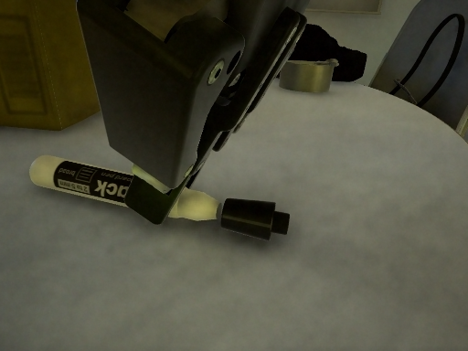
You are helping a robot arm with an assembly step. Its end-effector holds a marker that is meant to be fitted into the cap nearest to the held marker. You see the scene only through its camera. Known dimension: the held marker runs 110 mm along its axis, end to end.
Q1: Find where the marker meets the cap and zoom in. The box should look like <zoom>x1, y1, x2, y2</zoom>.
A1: <zoom>170, 160, 270, 260</zoom>
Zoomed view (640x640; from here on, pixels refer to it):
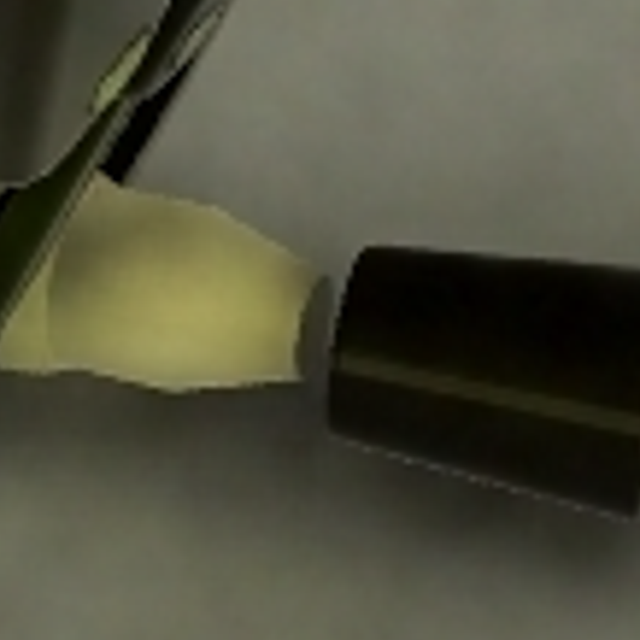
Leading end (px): x=314, y=326
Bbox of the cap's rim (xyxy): [331, 247, 380, 437]
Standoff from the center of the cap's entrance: 3.4 mm
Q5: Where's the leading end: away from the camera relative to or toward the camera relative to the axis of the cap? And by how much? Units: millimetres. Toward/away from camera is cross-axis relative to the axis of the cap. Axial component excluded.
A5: Can't tell exactly from this view: somewhere between 4.0 mm toward and 7.0 mm away. I'd look again from closer, or from another side.
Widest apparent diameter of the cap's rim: 193 px
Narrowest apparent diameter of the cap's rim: 36 px
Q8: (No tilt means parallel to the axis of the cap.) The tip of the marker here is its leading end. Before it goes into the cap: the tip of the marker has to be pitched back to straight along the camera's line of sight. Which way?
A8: Away from the lens
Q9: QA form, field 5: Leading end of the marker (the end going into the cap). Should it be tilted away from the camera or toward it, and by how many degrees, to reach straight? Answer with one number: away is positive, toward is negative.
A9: 4°
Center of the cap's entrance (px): x=356, y=342
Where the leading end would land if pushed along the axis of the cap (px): x=358, y=334
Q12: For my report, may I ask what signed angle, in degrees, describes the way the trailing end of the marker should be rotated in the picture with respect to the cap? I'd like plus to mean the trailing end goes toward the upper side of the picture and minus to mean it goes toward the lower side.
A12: -3°
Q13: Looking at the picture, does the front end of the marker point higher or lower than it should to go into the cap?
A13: lower
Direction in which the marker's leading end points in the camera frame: [0.95, 0.18, -0.26]
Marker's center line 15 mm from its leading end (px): x=134, y=285
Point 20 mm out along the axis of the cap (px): x=105, y=297
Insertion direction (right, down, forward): [0.97, 0.15, -0.18]
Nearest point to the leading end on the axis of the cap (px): x=312, y=334
